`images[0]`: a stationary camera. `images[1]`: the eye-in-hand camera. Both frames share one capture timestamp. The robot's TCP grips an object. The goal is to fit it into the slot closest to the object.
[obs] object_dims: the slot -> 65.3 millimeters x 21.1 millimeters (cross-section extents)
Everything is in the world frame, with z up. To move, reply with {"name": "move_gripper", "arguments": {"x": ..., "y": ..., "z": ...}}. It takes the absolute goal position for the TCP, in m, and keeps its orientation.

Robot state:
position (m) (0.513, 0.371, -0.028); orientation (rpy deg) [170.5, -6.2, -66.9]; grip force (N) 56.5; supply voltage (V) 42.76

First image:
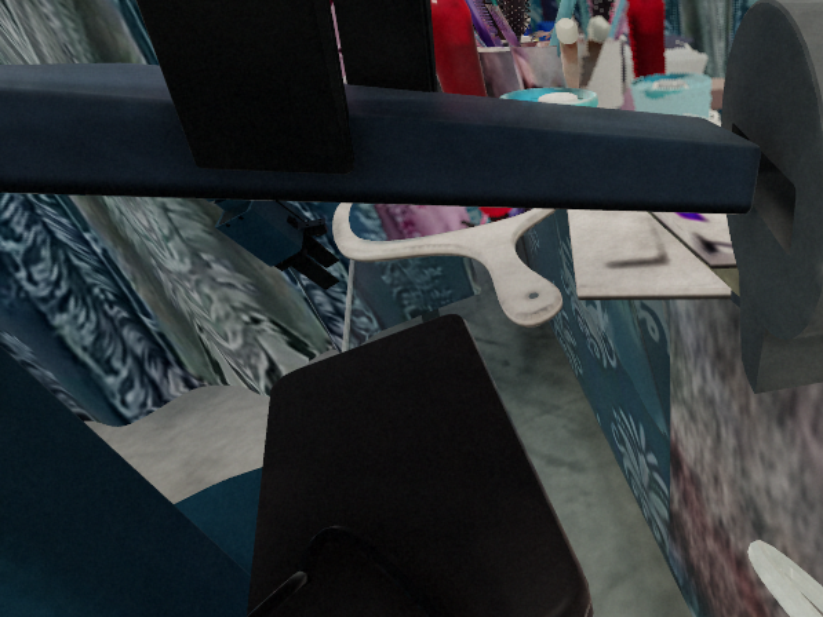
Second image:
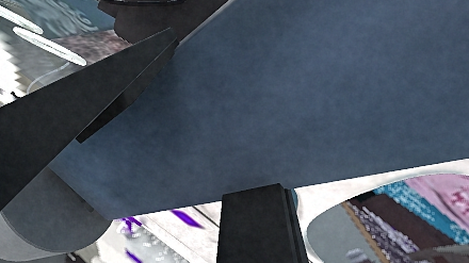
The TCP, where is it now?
(0.513, 0.371, -0.028)
